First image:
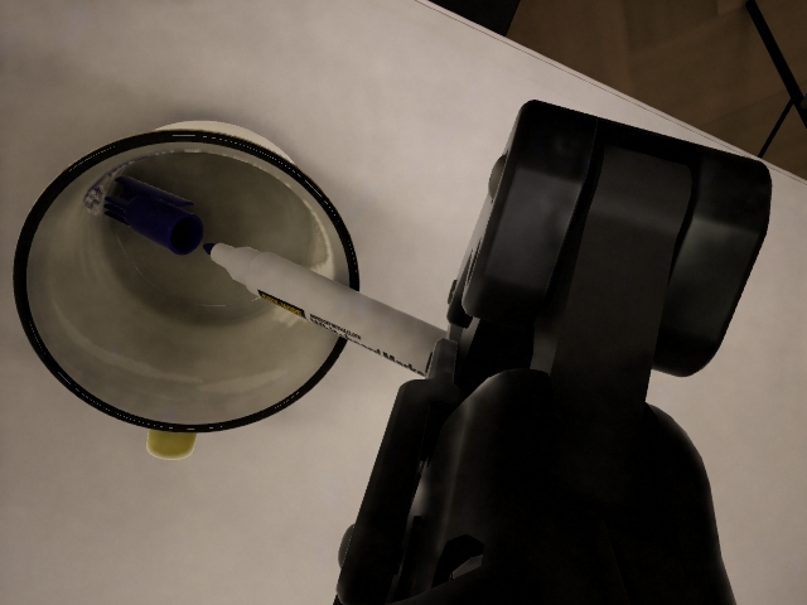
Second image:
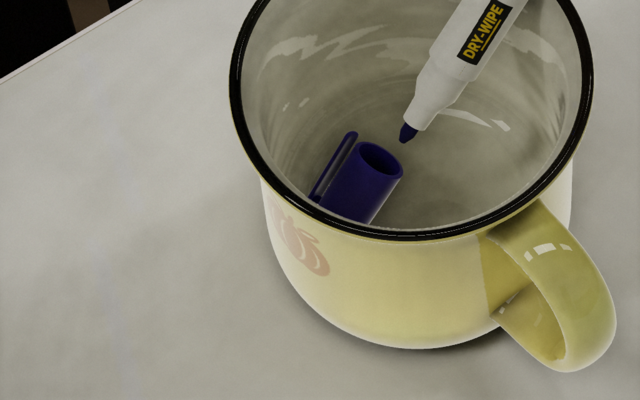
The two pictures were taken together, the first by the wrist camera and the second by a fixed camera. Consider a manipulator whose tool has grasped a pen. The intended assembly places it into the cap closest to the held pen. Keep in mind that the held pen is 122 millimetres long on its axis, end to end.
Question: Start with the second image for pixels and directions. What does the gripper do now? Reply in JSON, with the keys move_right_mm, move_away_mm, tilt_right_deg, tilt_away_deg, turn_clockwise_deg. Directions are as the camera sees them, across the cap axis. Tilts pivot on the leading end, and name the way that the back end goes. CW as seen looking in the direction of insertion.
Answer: {"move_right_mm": -2.4, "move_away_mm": -1.1, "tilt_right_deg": 0, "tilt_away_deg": 0, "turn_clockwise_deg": 0}

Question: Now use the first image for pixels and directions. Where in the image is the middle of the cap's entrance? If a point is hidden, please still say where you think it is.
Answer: (186, 234)

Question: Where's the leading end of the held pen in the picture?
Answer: (204, 245)

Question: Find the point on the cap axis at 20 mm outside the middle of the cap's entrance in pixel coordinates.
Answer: (224, 253)

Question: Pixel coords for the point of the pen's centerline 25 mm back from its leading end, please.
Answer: (254, 269)

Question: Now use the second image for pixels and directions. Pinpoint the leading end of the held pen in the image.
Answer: (401, 142)

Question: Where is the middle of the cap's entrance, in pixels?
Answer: (379, 159)

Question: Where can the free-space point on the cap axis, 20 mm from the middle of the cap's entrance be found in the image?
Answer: (415, 105)

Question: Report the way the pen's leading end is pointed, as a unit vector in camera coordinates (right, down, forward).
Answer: [-0.48, 0.74, 0.47]

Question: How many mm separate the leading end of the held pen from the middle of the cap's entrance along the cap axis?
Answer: 8 mm

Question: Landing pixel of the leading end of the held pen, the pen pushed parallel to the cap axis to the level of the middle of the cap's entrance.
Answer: (387, 162)

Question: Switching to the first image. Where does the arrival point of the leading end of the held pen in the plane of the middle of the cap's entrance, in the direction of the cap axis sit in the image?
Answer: (190, 238)
